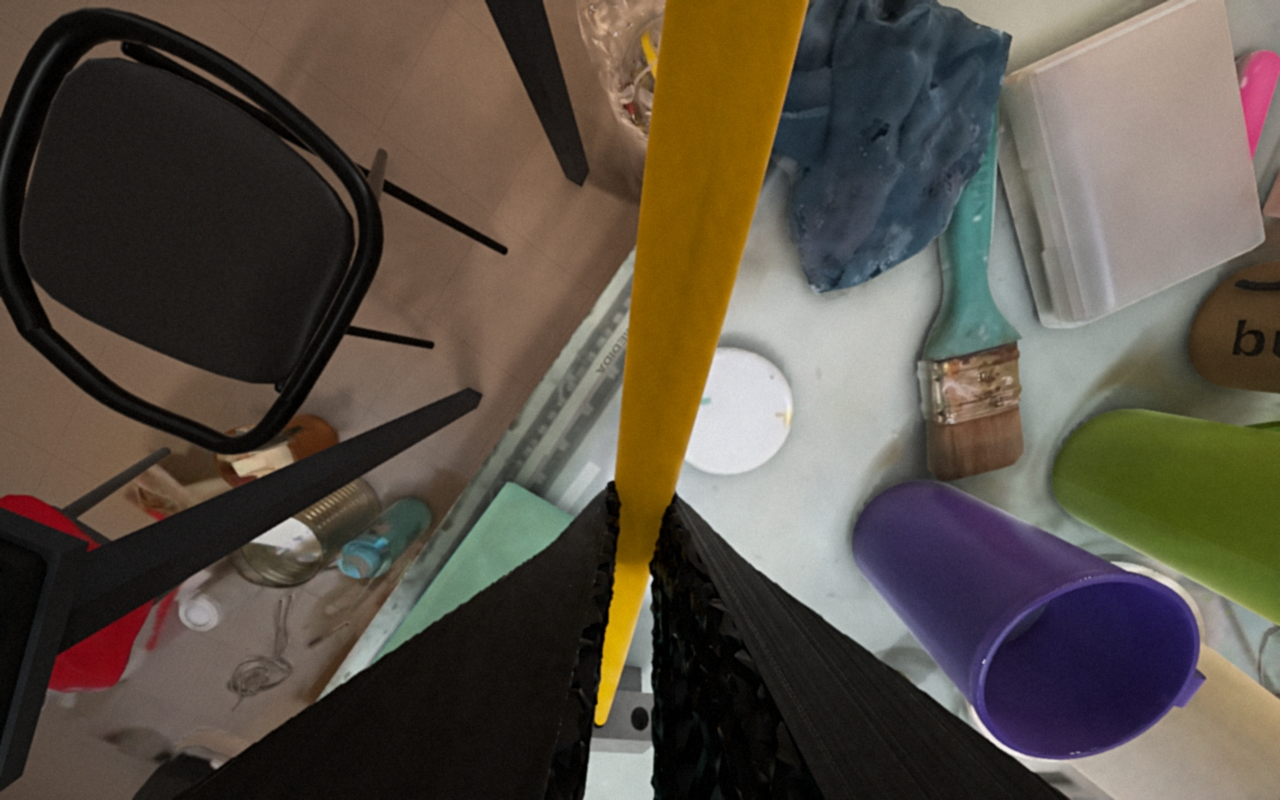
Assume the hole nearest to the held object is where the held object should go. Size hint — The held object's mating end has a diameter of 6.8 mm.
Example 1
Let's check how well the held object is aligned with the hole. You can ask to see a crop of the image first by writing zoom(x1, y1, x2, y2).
zoom(550, 670, 650, 770)
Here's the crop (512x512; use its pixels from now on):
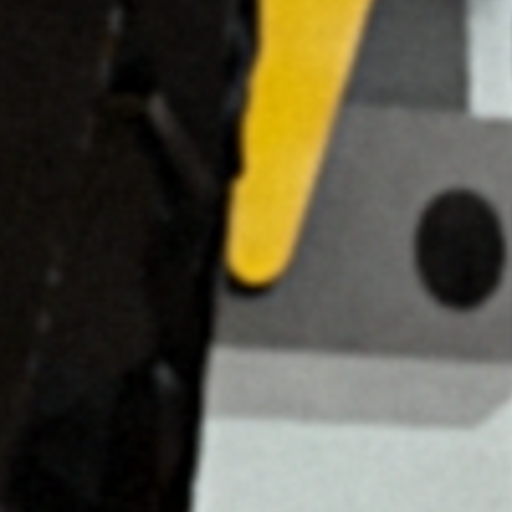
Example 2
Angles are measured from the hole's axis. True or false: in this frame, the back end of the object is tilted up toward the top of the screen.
True
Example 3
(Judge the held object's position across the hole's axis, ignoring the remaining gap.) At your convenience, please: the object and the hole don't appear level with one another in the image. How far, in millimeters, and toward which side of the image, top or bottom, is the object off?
Toward the bottom, 2.6 mm
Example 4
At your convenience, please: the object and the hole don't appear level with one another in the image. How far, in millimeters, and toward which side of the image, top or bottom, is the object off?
Toward the bottom, 2.6 mm
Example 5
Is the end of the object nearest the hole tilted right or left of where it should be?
right
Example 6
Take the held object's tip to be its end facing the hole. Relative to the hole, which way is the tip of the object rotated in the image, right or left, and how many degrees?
Right, 5 degrees
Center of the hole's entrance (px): (247, 234)
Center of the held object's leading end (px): (259, 238)
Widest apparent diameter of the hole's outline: 125 px
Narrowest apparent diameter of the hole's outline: 97 px
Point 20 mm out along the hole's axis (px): (277, 183)
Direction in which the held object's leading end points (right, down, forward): [-0.12, 0.78, 0.61]
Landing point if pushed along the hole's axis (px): (241, 268)
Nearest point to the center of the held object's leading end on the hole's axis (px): (265, 204)
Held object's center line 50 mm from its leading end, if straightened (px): (349, 87)
